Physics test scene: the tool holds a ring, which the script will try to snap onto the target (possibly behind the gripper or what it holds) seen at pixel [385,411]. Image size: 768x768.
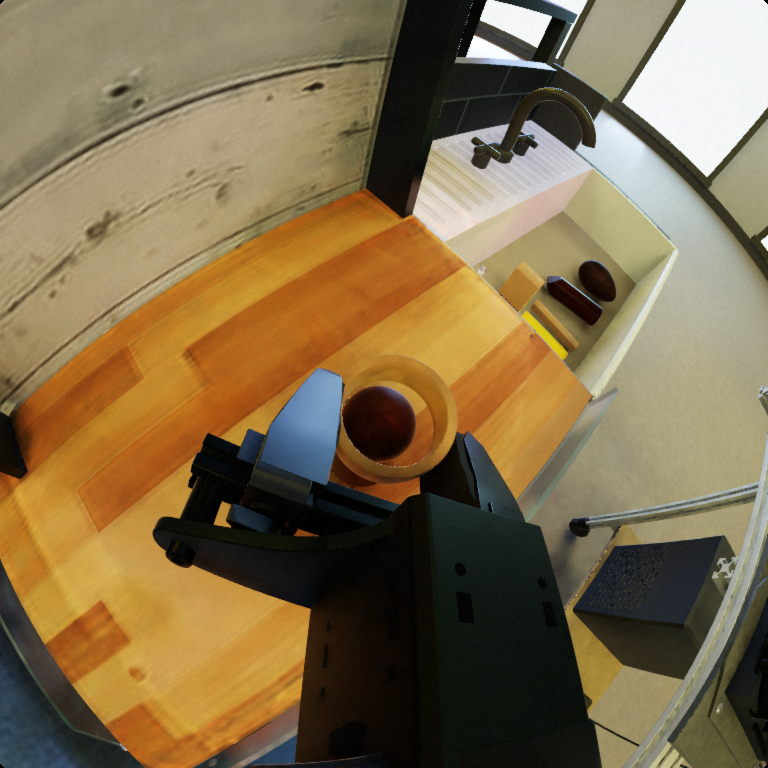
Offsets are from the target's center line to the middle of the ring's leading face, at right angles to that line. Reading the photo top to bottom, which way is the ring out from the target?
Toward the bottom
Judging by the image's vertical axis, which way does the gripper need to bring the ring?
Up
